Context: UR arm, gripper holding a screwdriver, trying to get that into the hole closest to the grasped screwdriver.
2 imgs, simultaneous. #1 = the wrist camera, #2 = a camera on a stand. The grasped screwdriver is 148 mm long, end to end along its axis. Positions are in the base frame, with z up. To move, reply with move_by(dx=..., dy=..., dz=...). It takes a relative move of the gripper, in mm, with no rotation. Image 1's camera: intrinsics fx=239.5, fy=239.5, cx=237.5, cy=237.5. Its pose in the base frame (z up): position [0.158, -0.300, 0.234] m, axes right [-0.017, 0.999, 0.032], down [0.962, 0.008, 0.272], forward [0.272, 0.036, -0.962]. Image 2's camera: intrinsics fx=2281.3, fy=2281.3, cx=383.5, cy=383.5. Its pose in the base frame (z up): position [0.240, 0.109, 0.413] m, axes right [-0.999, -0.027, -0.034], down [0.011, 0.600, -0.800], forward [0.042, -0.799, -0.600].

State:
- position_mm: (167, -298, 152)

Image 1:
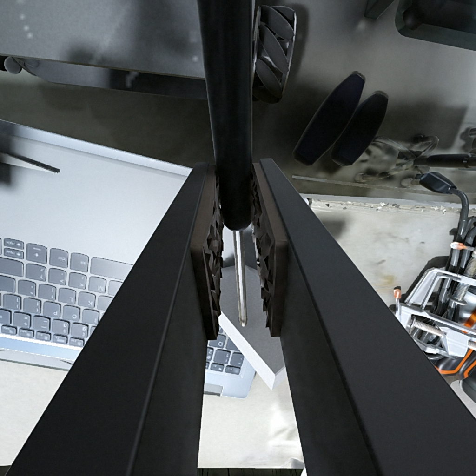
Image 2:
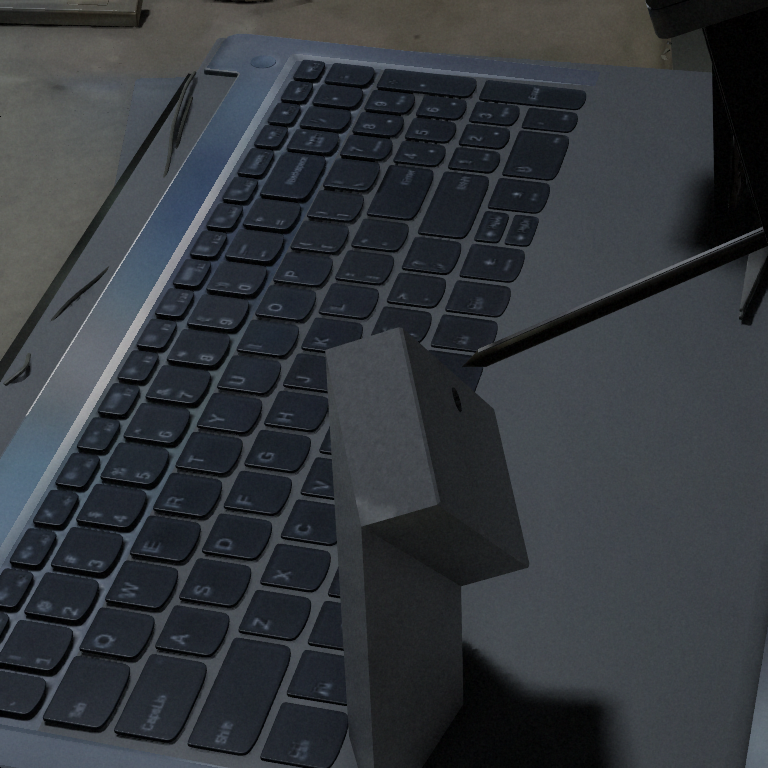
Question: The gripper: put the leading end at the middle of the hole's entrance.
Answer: move_by(dx=1, dy=0, dz=-9)
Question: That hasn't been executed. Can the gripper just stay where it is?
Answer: move_by(dx=0, dy=0, dz=0)
